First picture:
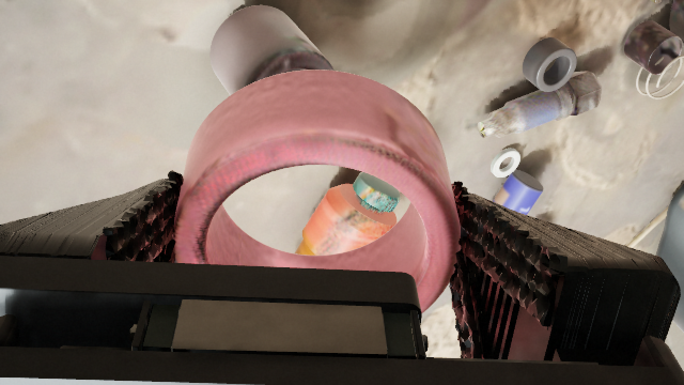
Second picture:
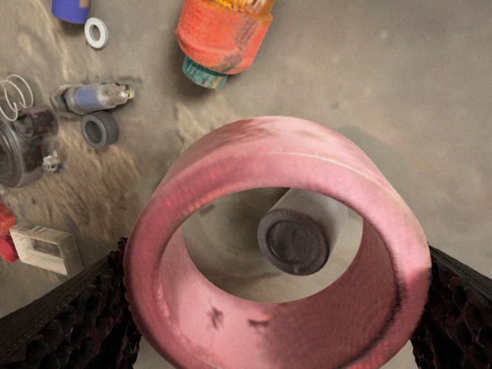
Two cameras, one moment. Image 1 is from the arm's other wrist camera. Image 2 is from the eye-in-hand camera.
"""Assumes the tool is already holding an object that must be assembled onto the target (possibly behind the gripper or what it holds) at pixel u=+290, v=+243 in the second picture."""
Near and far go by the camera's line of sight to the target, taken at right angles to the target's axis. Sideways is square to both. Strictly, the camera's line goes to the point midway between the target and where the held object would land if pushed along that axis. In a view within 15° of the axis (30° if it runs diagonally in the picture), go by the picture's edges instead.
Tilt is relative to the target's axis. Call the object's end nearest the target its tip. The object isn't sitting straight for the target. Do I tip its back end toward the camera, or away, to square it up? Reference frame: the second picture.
Away

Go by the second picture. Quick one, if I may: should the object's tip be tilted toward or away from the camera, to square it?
Toward

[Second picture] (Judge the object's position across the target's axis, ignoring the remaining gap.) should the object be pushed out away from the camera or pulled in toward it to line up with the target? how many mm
pushed out away from the camera, 13.6 mm

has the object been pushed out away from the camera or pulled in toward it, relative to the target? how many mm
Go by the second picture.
pulled in toward the camera, 13.6 mm

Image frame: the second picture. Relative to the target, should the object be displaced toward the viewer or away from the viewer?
Away from the viewer

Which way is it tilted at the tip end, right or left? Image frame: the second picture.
left

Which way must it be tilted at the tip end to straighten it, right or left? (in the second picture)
right
